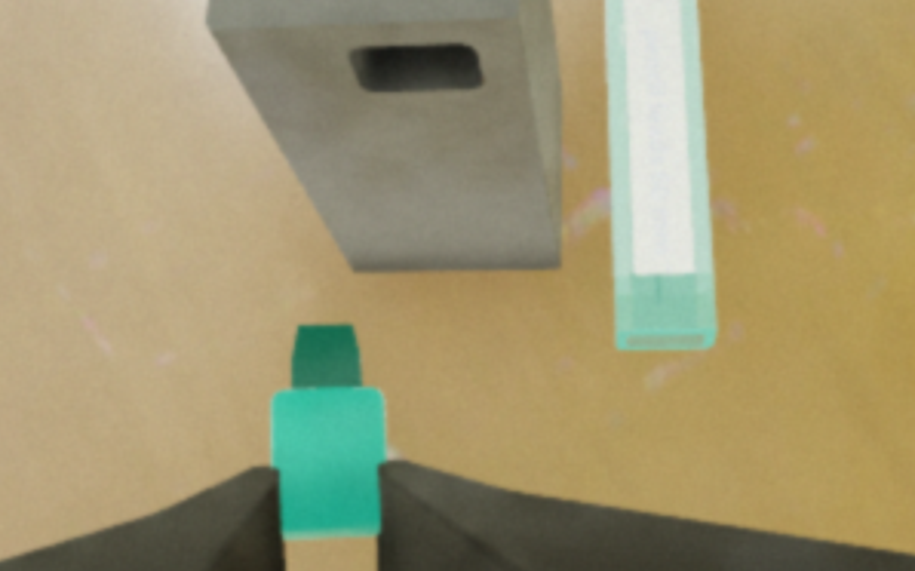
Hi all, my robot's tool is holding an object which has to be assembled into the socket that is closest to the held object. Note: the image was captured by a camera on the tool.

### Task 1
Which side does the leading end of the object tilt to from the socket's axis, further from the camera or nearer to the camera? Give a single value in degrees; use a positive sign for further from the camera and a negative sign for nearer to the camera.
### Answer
1

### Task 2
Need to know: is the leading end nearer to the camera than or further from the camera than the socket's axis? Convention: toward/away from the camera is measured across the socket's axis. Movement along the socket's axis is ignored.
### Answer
Further

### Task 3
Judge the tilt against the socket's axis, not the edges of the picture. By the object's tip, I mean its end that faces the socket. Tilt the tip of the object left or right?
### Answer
Right

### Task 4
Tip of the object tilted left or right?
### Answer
Left

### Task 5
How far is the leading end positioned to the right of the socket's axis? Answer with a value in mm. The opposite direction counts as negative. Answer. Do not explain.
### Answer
-7.3

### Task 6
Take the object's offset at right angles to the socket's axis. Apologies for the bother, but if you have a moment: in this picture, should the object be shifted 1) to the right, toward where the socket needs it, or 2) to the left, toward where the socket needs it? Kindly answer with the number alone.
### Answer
1

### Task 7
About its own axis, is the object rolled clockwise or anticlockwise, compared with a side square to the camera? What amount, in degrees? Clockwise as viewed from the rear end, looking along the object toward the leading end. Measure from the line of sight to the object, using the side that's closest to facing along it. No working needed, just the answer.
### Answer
Clockwise, 1 degree

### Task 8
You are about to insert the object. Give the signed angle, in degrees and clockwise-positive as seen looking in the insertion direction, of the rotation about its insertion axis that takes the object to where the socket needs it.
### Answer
-13°

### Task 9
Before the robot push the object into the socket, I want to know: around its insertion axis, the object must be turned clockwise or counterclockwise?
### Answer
Counterclockwise
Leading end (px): (325, 328)
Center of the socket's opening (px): (416, 68)
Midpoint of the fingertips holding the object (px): (329, 527)
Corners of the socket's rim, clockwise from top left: (344, 48), (474, 43), (485, 88), (363, 92)
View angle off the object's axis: 71 degrees
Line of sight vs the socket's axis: 61 degrees
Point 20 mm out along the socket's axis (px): (407, 252)

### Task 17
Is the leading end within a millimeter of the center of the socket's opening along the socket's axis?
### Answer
No
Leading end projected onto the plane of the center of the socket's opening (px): (344, 76)
